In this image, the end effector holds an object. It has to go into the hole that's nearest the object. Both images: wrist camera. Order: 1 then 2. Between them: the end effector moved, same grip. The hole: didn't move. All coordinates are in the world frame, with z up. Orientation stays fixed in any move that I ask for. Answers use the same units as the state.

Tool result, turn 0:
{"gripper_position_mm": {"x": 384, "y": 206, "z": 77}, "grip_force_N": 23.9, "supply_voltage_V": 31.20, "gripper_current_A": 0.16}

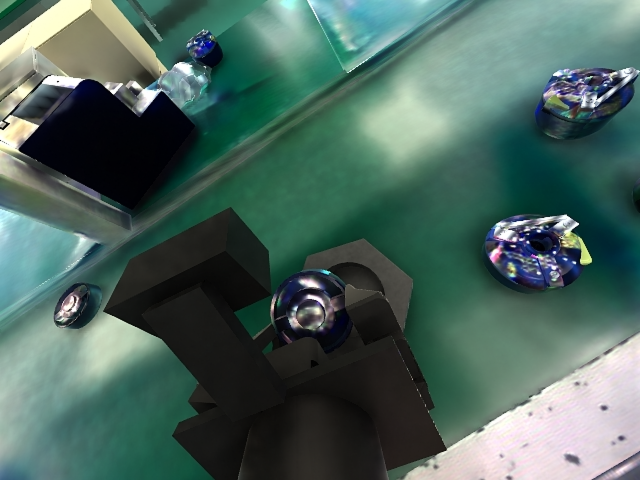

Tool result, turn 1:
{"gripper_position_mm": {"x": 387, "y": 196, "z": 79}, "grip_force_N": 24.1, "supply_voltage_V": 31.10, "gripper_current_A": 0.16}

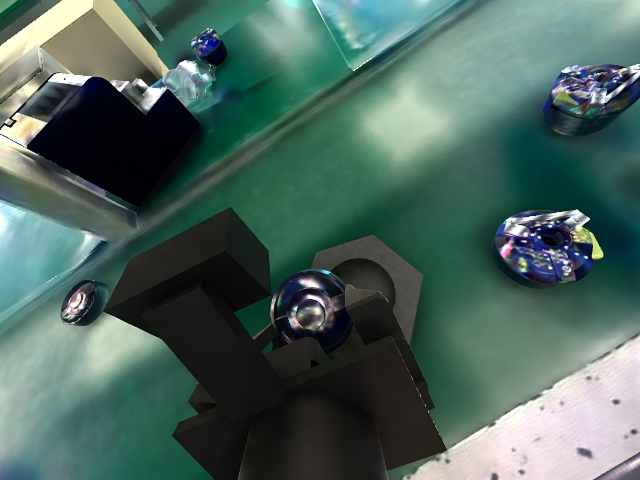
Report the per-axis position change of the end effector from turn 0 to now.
{"x": 3, "y": -10, "z": 2}

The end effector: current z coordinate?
79

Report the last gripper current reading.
0.16 A
